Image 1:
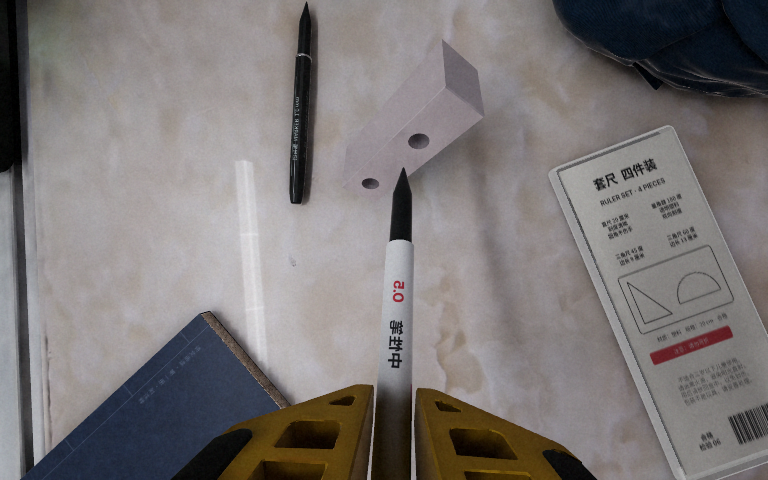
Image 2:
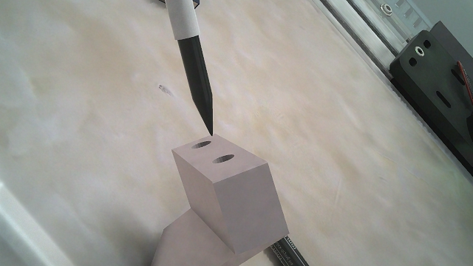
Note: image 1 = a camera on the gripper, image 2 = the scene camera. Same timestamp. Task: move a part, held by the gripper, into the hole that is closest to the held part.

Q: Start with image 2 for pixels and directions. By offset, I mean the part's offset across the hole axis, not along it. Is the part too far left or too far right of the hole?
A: left
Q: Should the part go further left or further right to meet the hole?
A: right
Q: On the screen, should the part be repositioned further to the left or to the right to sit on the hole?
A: It should be repositioned further to the right.
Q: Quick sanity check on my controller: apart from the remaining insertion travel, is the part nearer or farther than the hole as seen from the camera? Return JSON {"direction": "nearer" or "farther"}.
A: {"direction": "farther"}
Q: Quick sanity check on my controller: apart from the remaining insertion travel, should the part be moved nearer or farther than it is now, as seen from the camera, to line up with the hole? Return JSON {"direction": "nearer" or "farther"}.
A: {"direction": "nearer"}
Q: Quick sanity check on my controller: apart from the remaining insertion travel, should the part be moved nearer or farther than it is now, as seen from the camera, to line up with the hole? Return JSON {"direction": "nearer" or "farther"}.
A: {"direction": "nearer"}
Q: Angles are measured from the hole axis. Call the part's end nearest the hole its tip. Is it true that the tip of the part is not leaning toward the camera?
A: Yes
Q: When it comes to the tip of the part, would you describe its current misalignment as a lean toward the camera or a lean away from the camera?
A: Away
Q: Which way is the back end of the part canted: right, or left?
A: It's canted right.
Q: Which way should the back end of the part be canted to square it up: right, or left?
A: It should be canted left.
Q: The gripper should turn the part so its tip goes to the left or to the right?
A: So the tip goes to the right.
